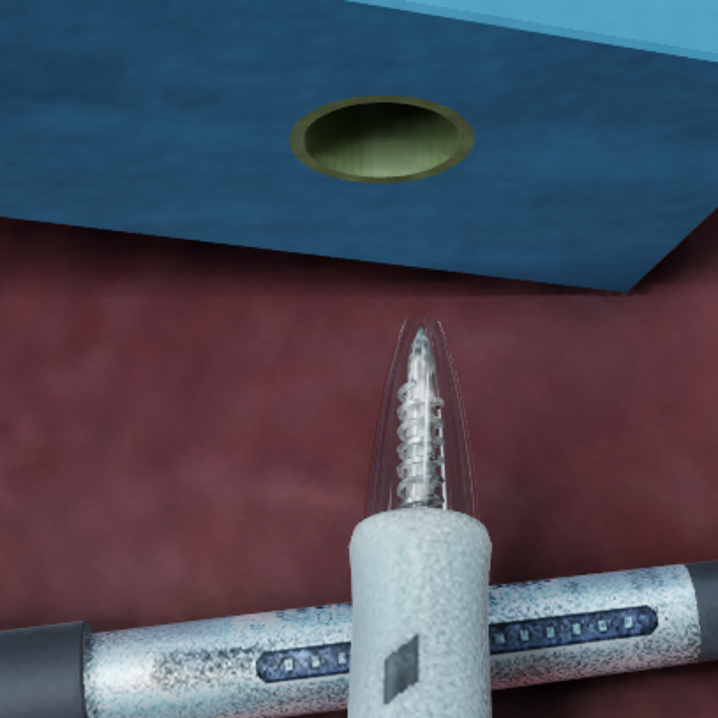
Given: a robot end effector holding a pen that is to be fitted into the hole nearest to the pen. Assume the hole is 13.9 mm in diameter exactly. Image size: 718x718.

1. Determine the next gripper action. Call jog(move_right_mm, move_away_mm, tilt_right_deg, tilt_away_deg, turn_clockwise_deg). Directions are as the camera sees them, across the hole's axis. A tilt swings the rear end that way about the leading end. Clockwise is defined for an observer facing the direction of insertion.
jog(-3.0, 5.6, 1, 1, 0)
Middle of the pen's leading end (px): (421, 319)
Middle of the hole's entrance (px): (382, 141)
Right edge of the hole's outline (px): (460, 139)
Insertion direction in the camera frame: [-0.03, -0.88, 0.47]
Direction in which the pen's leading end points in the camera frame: [-0.01, -0.88, 0.48]
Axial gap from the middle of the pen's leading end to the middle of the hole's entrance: 19.5 mm
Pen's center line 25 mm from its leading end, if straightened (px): (428, 630)
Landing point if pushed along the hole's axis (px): (416, 109)
